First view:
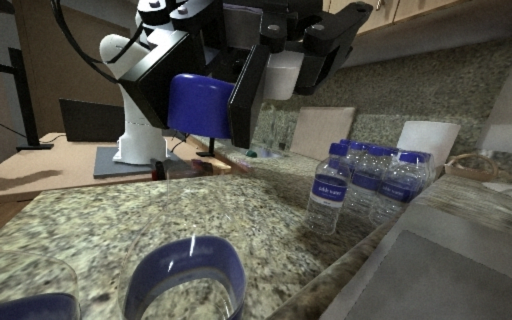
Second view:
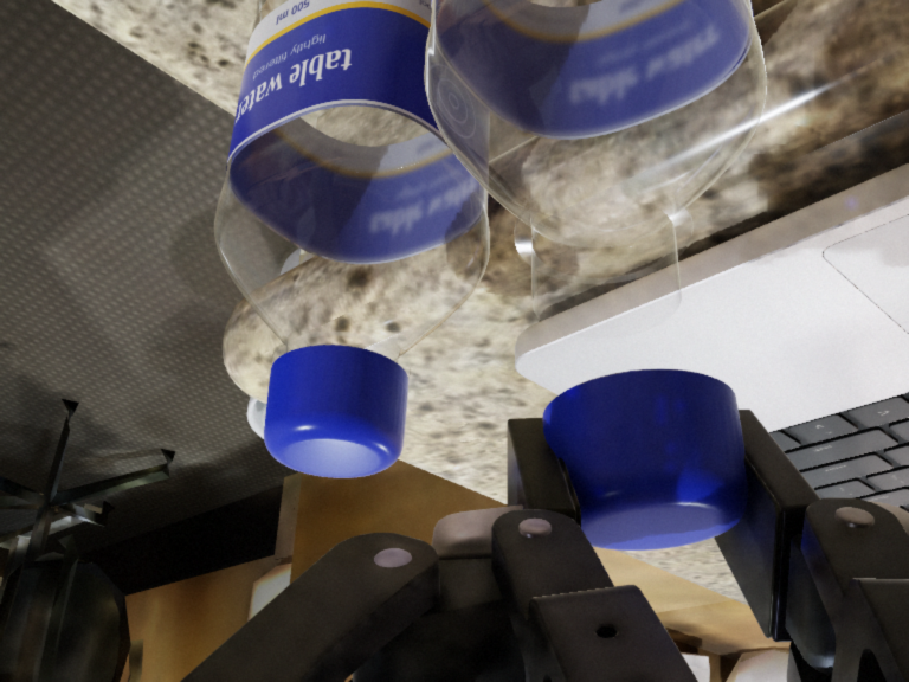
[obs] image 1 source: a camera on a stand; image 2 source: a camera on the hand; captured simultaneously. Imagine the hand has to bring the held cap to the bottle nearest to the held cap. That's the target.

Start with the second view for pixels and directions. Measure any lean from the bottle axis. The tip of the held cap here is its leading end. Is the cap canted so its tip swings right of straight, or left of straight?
Left

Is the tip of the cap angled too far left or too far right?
Too far left

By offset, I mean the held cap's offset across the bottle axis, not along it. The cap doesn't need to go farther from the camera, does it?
No, it doesn't.

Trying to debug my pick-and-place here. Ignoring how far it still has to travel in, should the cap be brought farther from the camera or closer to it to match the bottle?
Closer

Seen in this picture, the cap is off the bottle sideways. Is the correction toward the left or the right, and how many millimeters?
Toward the left, 4.2 mm

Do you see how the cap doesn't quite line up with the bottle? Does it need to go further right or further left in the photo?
It needs to go further left.

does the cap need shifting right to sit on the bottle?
no
